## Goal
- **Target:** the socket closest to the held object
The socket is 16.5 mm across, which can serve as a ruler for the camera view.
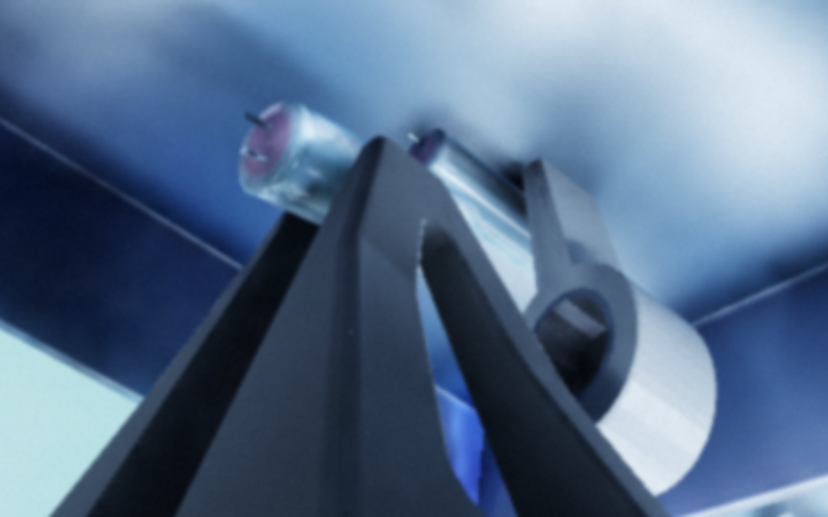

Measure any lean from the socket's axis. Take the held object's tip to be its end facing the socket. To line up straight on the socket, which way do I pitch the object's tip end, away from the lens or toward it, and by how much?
Toward the lens, 18°
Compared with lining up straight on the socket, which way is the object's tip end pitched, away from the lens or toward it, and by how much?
Away from the lens, 18°
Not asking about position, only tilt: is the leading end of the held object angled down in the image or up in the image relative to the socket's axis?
up
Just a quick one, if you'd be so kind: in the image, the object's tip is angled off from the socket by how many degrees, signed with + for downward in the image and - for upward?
-6°
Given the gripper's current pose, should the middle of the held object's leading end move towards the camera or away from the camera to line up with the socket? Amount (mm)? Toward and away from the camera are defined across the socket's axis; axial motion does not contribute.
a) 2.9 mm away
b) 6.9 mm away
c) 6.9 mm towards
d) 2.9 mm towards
c
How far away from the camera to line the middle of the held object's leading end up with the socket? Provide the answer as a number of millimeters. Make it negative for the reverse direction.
-6.9
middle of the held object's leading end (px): (452, 239)
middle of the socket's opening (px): (567, 346)
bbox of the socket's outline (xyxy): [530, 296, 607, 401]
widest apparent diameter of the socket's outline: 110 px
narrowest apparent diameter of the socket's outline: 70 px
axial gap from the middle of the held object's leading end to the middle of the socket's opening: 23.7 mm
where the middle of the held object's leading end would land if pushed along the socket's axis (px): (554, 311)
